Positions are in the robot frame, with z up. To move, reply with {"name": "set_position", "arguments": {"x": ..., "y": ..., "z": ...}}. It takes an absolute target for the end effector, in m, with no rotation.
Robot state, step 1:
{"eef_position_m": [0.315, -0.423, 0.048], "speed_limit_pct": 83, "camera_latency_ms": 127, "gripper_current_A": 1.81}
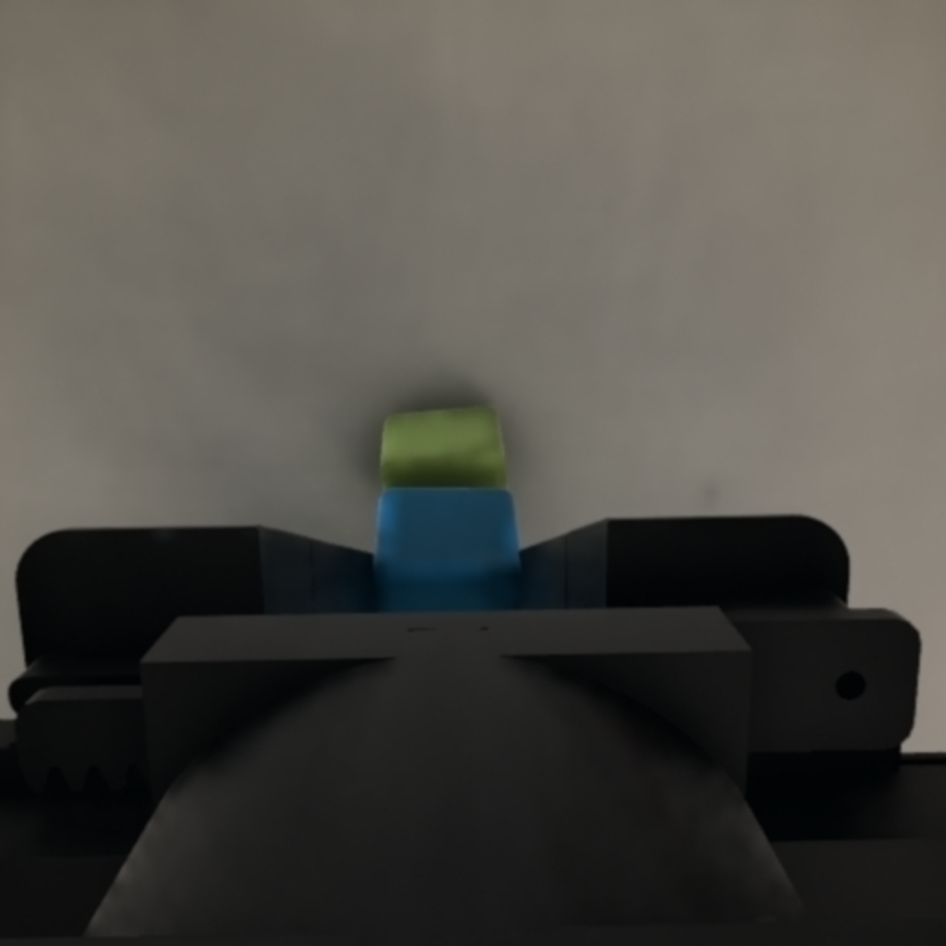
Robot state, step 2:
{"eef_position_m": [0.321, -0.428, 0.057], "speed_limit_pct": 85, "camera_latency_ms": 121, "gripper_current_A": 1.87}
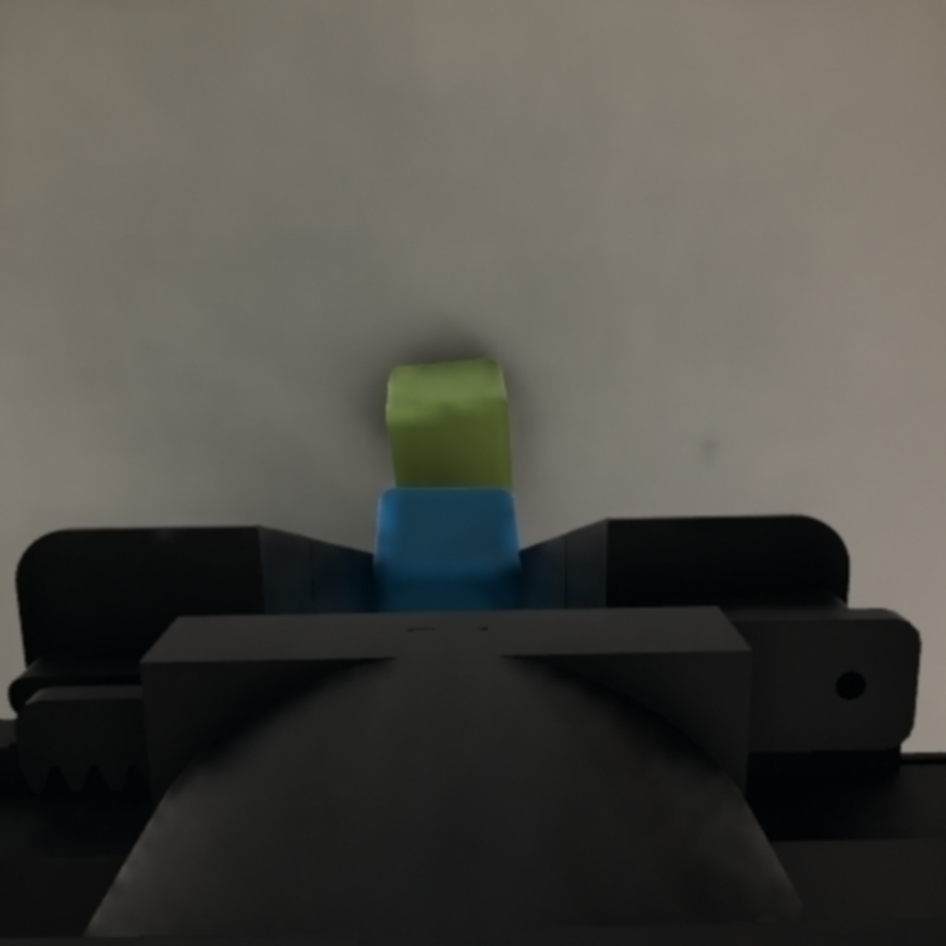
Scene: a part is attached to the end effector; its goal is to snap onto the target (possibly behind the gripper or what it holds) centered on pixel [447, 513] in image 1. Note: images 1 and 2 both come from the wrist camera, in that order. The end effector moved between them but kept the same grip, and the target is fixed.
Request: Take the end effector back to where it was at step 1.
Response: {"name": "set_position", "arguments": {"x": 0.315, "y": -0.423, "z": 0.048}}
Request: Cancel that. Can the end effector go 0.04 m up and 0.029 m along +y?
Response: {"name": "set_position", "arguments": {"x": 0.321, "y": -0.399, "z": 0.097}}
